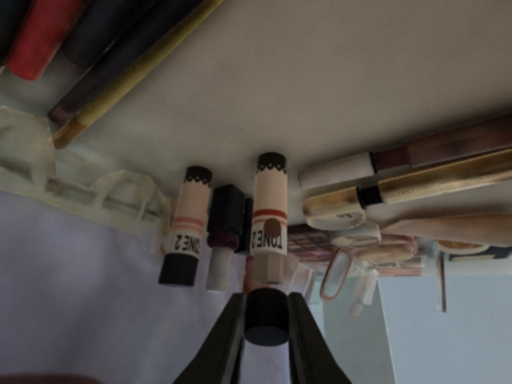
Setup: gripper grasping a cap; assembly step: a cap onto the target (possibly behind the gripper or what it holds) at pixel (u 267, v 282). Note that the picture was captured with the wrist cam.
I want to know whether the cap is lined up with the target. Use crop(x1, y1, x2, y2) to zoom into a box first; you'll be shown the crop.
crop(220, 250, 330, 360)
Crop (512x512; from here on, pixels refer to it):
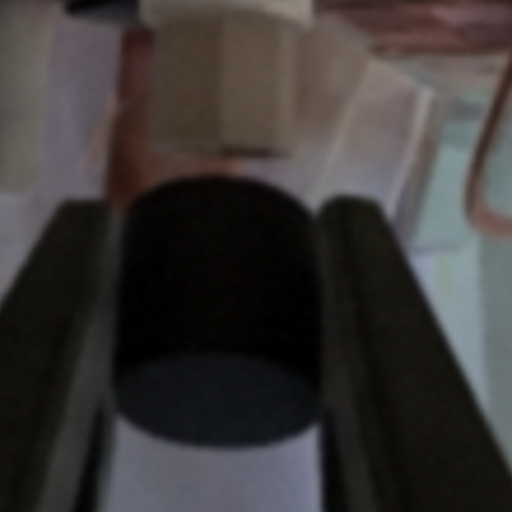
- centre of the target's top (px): x=220, y=152
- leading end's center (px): x=219, y=227
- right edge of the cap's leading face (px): x=320, y=231
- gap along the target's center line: 7.2 mm
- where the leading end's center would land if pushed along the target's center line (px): x=221, y=149
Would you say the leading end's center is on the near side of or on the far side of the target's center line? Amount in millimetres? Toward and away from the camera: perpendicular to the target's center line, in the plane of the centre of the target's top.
Can't tell exactly from this view: probably between 14.0 mm to the near side and 3.0 mm to the far side. A closer look or another angle would help.
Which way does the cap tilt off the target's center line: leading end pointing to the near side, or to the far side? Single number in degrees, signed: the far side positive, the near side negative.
27
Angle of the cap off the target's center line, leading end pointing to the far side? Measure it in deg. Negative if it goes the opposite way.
27
